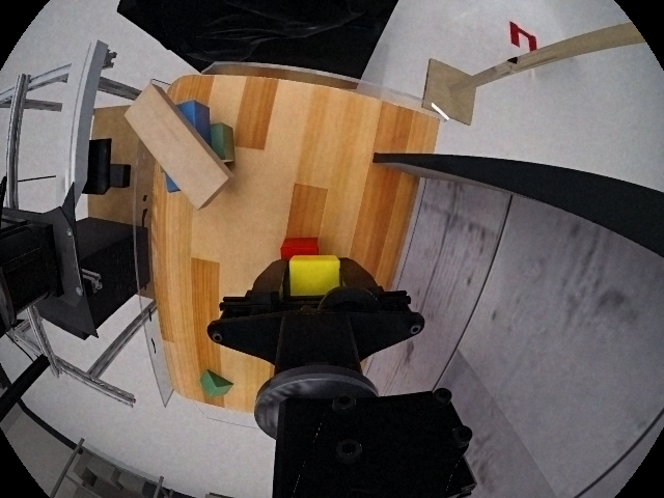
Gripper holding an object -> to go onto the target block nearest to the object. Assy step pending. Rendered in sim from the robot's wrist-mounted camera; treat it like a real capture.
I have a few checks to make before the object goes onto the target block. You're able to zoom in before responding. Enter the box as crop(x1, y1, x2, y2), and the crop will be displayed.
crop(260, 230, 390, 360)
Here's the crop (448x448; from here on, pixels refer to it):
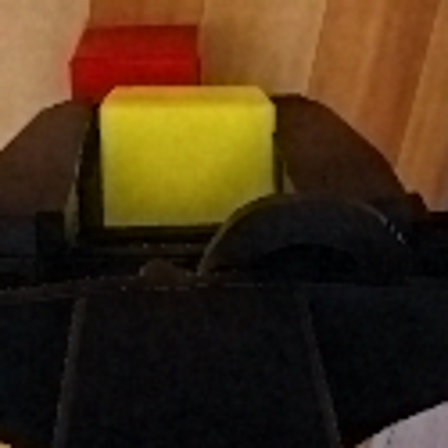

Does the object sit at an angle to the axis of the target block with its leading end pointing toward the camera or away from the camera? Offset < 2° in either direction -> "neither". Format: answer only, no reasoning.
Away

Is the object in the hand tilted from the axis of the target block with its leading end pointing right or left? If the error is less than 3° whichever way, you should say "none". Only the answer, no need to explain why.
none

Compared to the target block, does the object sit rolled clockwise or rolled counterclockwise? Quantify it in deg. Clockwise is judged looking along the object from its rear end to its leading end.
2° clockwise
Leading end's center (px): (186, 158)
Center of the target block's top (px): (137, 118)
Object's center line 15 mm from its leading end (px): (187, 172)
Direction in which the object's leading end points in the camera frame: [-0.08, -0.07, 0.99]
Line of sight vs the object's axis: 10°
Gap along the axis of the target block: 25.9 mm
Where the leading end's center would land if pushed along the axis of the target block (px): (184, 113)
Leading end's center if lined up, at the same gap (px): (132, 165)
